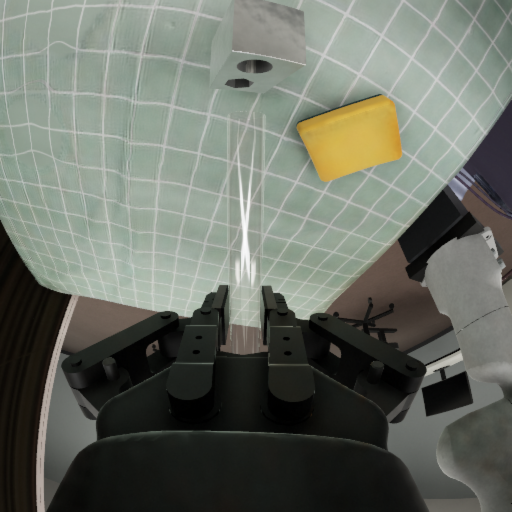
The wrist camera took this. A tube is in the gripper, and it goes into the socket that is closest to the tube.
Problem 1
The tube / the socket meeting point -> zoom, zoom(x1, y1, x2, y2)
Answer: zoom(110, 10, 410, 310)
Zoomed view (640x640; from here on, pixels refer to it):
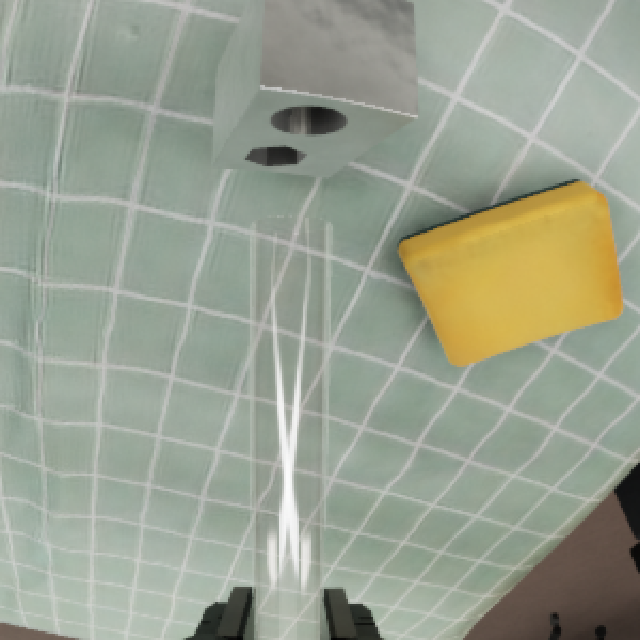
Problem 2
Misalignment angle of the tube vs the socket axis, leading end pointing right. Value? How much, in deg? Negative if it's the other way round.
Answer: 0
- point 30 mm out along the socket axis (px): (307, 219)
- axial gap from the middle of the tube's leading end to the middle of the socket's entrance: 0.0339 m
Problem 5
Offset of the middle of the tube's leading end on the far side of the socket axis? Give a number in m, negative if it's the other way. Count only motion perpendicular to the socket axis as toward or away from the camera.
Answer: -0.0100
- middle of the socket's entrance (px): (308, 121)
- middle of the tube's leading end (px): (291, 224)
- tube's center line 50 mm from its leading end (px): (288, 420)
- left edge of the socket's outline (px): (270, 121)
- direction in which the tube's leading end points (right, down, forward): [0.02, -0.94, -0.33]
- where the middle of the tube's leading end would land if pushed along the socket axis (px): (293, 106)
